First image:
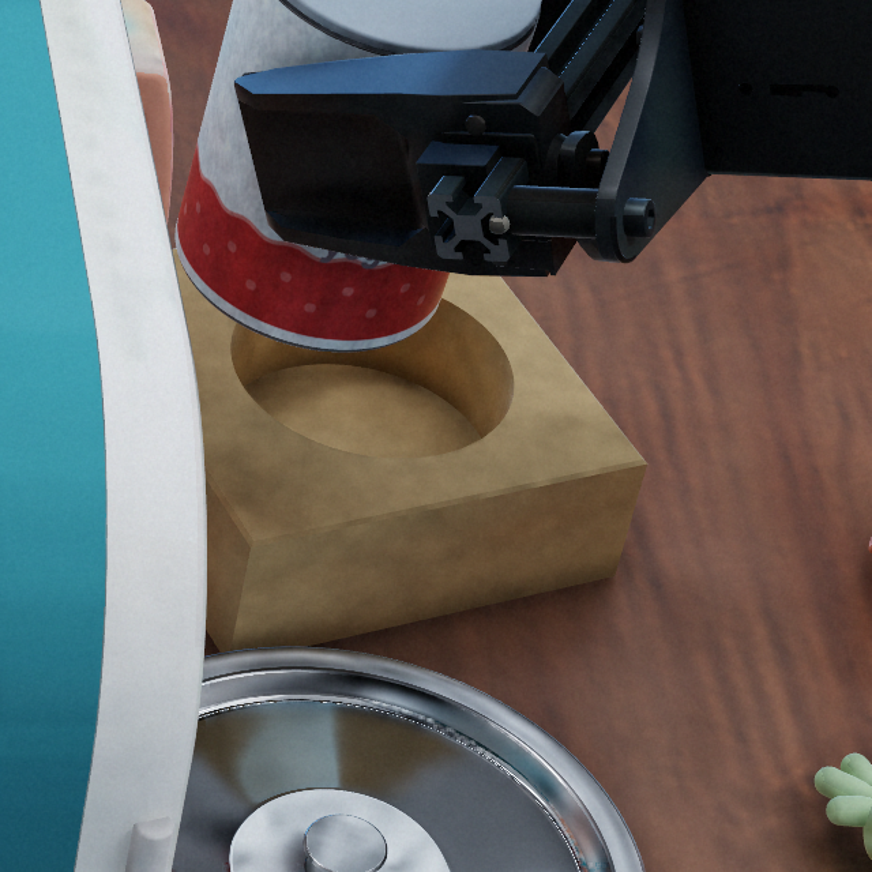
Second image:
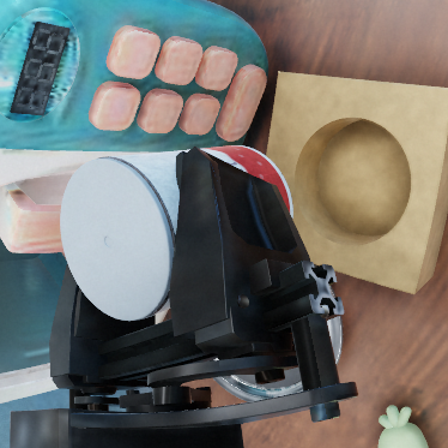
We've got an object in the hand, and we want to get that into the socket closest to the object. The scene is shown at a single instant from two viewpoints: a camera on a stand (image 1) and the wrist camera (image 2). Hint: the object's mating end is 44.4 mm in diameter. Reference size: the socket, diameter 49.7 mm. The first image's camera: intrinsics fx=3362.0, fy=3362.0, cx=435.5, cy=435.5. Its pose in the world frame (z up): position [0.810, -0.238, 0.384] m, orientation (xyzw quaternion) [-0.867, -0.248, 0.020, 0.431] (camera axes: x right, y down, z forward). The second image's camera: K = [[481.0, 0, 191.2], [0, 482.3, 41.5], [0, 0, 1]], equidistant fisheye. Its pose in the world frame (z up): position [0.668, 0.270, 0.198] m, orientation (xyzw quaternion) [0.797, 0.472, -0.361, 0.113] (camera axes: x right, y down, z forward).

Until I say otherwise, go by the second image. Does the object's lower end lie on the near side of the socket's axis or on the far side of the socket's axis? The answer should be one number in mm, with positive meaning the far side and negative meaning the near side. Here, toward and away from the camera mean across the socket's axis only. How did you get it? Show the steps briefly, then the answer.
The second image: leading end at (239, 206), socket at (349, 182)
The first image: leading end at (308, 263), socket at (373, 363)
Let g be the gap along the axis, d the offset away from the second image's camera, and s the offset downward in the second image
s ≈ 1.2 mm
In the second image it looks 39.2 mm out along the axis: 0.42 g + 0.91 d - 0.01 s = 39.2
In the first image it looks 13.5 mm out along the axis: 0.79 g - 0.51 d - 0.33 s = 13.5
Solving: g = 35.0 mm, d = 26.9 mm
=> 26.9
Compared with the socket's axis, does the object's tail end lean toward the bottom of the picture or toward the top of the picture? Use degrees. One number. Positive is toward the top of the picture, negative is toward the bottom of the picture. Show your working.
Leading end at (239, 206)
50 mm back along its center line: (134, 235)
If it were straight, that would be at (129, 221)
The difference has a component of 13.6 px toward the bottom of the picture
At about 3.55 px/mm, that's 13.6 / 3.55 = 3.8 mm
Its tail end leans asin(3.8 / 50) = 4° that way, so its leading end points toward the top of the picture
=> -4
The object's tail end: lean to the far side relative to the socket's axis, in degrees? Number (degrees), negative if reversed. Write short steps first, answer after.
If it were straight, the object would be seen about 38° from end-on
It's seen about 37° from end-on
Its tail end leans 38 - 37 = 1° to the near side, so its leading end points to the far side
=> -1
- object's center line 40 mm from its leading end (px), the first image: (367, 65)
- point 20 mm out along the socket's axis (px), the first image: (393, 272)
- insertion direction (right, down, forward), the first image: [-0.18, 0.76, 0.63]
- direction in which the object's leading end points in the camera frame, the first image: [-0.25, 0.73, 0.64]
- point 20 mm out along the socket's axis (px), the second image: (326, 187)
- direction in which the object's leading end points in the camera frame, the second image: [0.65, 0.10, 0.75]
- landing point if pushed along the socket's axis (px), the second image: (291, 197)
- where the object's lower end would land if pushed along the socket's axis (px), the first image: (275, 430)
